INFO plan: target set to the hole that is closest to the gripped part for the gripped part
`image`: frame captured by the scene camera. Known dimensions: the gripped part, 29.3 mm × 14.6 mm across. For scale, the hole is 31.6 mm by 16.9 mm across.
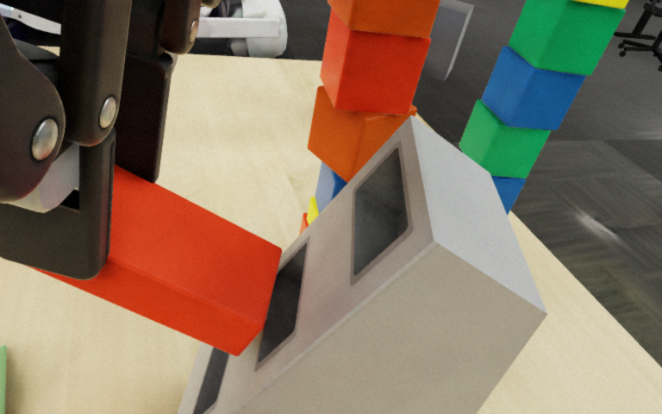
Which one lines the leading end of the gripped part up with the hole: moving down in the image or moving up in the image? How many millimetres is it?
3 mm up

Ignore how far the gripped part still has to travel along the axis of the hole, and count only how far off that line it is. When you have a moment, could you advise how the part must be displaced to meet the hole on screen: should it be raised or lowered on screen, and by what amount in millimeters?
Raised, 3 mm

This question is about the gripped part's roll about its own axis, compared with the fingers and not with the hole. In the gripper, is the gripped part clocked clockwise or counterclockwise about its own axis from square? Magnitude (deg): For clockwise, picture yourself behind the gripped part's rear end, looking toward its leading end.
1° counterclockwise

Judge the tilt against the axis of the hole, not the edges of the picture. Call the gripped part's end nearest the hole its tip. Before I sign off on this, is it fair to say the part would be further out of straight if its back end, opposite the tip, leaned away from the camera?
Yes

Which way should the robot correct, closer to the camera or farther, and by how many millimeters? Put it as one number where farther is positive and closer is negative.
-3 mm

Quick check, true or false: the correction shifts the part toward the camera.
True
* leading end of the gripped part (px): [262, 300]
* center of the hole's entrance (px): [284, 298]
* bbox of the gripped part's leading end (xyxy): [237, 247, 284, 359]
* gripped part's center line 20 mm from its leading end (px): [194, 267]
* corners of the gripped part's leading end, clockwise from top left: [284, 247], [264, 329], [237, 359], [261, 276]
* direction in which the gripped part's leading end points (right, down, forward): [0.84, 0.47, 0.26]
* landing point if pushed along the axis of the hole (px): [275, 306]
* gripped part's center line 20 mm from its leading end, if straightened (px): [195, 266]
